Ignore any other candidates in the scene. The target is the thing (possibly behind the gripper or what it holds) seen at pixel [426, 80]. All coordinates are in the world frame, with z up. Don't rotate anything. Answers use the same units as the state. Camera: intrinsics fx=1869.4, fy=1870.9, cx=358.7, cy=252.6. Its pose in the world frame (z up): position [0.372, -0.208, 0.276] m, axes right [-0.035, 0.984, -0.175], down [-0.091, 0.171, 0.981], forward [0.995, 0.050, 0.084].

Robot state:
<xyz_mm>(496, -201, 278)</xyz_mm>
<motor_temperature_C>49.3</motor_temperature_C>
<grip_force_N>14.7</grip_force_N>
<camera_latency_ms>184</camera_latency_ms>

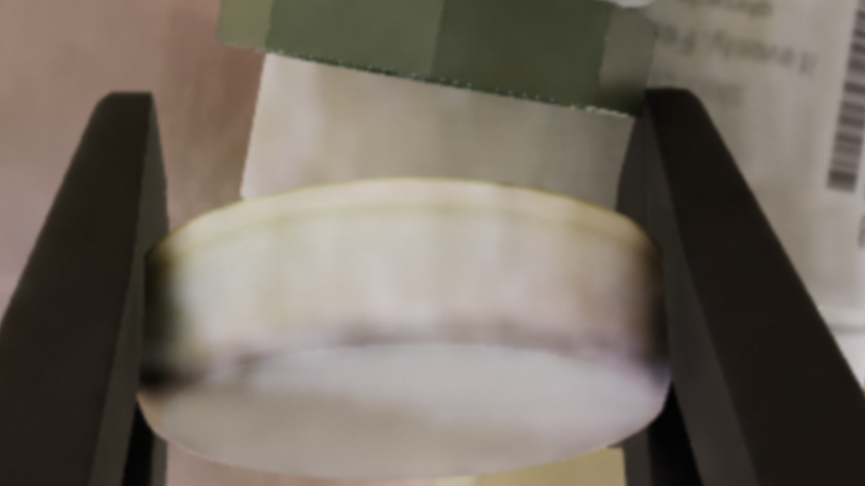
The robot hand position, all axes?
(496, -201, 278)
